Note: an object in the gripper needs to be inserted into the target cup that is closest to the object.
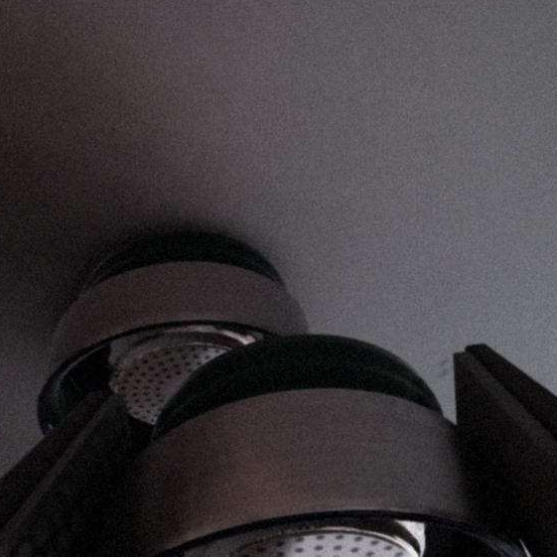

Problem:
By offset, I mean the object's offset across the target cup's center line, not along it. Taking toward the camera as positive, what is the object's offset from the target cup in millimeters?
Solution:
13 mm
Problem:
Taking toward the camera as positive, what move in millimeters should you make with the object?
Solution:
-13 mm
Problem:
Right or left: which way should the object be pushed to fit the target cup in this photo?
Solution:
It should be pushed to the left.
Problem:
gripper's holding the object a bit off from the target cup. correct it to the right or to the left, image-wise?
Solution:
to the left
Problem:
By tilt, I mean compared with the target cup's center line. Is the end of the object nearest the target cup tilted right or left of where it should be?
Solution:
right
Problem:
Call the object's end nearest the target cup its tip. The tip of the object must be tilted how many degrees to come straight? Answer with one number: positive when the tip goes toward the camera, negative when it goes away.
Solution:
+10°
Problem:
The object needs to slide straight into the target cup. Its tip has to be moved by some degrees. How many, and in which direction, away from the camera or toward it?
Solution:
10 degrees, toward the camera.
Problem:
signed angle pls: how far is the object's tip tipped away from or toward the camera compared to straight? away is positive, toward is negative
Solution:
+10°
